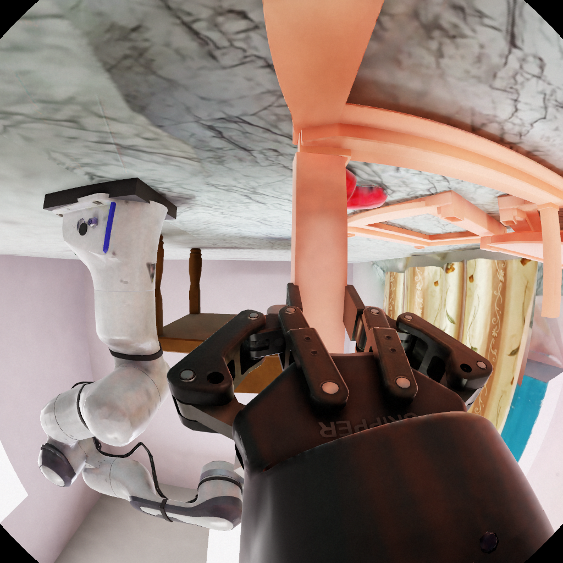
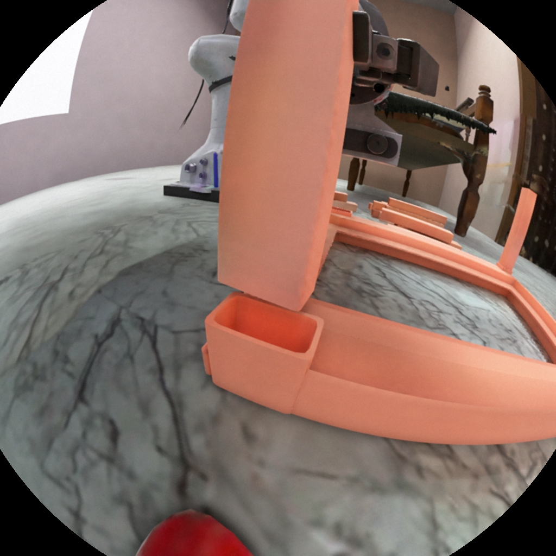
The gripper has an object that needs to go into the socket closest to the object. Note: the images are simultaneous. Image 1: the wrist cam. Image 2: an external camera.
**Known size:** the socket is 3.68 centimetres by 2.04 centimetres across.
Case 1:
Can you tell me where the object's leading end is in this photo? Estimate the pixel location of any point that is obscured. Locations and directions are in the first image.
(318,159)
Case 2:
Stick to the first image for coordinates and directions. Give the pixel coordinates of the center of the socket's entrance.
(323,160)
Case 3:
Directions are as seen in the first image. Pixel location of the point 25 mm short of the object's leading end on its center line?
(318,190)
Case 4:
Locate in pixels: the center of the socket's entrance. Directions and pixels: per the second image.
(266,321)
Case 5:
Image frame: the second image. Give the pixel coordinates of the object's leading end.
(266,284)
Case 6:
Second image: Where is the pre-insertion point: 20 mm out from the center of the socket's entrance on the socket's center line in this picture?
(272,273)
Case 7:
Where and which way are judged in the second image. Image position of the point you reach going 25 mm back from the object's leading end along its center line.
(273,224)
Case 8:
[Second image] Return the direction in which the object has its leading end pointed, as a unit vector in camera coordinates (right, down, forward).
[-0.12, 0.87, 0.48]
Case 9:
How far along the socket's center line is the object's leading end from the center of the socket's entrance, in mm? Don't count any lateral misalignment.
6.7 mm
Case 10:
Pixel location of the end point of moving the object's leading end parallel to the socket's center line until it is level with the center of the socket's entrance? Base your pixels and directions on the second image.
(264,298)
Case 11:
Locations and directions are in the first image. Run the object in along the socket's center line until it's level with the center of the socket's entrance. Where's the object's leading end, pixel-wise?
(318,152)
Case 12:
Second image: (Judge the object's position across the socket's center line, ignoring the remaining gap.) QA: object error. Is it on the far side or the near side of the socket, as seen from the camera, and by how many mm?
Far side, 14.7 mm
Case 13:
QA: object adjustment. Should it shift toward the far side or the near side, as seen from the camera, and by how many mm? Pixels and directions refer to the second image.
Near side, 14.7 mm
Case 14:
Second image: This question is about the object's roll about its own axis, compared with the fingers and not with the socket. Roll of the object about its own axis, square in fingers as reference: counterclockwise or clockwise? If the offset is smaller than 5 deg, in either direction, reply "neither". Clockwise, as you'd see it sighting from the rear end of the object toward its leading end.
neither
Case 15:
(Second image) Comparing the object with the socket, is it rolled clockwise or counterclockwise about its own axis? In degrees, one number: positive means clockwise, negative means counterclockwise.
+5
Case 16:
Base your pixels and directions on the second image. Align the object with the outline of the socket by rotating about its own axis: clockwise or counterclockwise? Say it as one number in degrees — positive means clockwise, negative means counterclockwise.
-5
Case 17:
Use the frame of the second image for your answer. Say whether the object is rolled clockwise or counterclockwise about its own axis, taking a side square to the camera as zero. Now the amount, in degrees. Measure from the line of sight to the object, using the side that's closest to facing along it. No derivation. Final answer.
25 deg clockwise
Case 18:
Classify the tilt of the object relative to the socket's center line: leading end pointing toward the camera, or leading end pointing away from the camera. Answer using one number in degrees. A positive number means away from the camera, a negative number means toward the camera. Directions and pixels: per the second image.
-1
